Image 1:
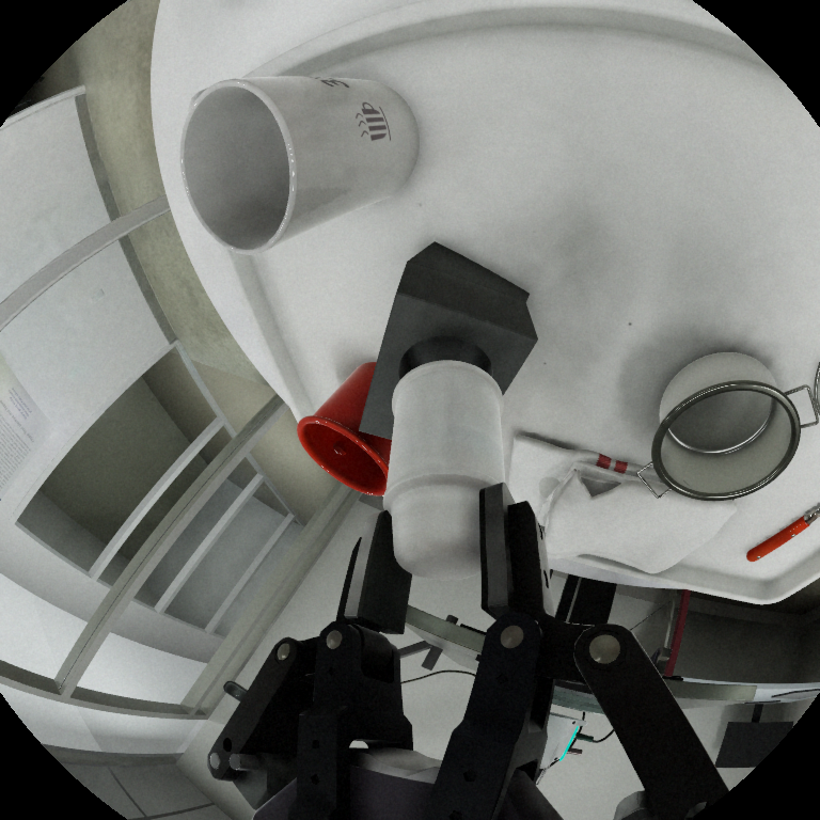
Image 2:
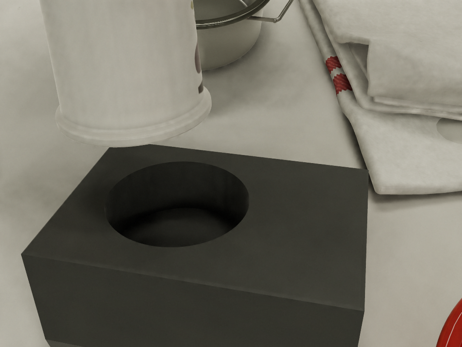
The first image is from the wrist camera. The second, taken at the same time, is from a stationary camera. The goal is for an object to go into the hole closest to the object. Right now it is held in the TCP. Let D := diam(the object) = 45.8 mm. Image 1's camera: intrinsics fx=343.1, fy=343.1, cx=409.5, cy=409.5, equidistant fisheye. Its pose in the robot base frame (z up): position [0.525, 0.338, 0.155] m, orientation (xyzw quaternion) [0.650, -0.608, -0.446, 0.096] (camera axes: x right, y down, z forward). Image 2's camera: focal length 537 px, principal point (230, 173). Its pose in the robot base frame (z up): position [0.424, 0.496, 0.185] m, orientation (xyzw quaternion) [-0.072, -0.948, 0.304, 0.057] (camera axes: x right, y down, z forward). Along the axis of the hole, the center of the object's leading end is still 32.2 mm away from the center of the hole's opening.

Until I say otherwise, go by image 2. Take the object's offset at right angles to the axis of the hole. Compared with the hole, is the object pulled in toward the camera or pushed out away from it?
Pushed out
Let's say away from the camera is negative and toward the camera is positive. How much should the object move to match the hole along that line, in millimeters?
+2.5 mm
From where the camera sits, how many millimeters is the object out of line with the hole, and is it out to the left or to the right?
10.6 mm, to the left
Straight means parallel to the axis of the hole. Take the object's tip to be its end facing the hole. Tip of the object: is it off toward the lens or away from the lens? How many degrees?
Toward the lens, 2°
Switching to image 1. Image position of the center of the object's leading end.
(447, 405)
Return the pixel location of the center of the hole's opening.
(445, 375)
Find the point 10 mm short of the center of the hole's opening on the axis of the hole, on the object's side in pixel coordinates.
(444, 388)
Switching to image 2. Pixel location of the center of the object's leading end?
(135, 110)
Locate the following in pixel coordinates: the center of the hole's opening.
(177, 199)
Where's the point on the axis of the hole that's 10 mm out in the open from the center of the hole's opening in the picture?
(175, 174)
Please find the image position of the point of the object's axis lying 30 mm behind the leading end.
(119, 9)
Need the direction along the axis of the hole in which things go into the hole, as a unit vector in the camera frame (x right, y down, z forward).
[0.00, 0.84, 0.55]
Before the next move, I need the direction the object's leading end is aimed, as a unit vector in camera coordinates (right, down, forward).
[0.05, 0.85, 0.53]
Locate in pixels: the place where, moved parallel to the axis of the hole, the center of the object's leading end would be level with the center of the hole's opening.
(145, 198)
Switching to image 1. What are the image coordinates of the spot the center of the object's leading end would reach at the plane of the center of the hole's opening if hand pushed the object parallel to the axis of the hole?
(449, 358)
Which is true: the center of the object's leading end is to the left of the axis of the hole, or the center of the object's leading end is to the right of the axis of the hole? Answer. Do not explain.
Right
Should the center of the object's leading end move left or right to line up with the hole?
Left
